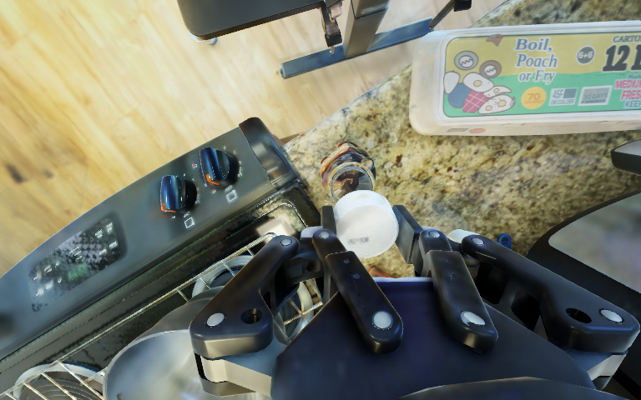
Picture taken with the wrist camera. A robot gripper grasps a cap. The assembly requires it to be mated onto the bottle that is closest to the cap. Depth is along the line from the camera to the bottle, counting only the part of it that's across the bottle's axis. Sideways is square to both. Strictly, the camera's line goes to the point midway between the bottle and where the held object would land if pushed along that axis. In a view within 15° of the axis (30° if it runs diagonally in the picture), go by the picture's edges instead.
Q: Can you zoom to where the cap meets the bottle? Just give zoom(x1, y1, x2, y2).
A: zoom(300, 170, 420, 290)
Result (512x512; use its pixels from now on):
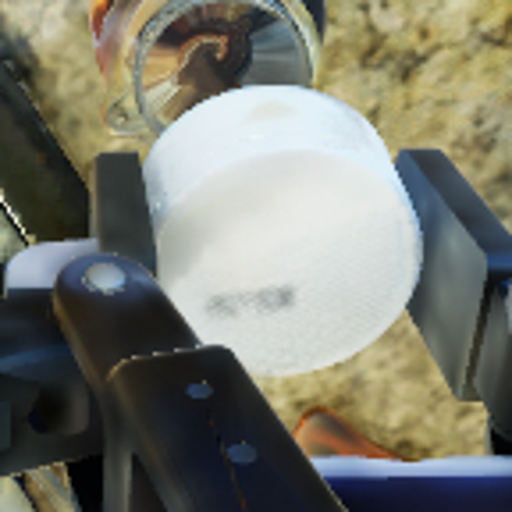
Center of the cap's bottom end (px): [263, 201]
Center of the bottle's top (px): [224, 83]
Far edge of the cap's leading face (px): [298, 299]
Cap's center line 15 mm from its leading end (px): [279, 254]
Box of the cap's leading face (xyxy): [134, 83, 392, 306]
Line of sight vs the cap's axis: 33°
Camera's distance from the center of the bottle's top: 20.7 cm

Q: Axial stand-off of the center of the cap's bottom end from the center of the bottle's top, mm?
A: Unclear from this far: about 22 to 44 mm. A closer look would help.
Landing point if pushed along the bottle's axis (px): [238, 131]

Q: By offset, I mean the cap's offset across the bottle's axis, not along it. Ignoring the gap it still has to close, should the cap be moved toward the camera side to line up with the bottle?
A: Yes

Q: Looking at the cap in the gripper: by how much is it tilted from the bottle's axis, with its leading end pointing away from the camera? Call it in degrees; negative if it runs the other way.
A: -11
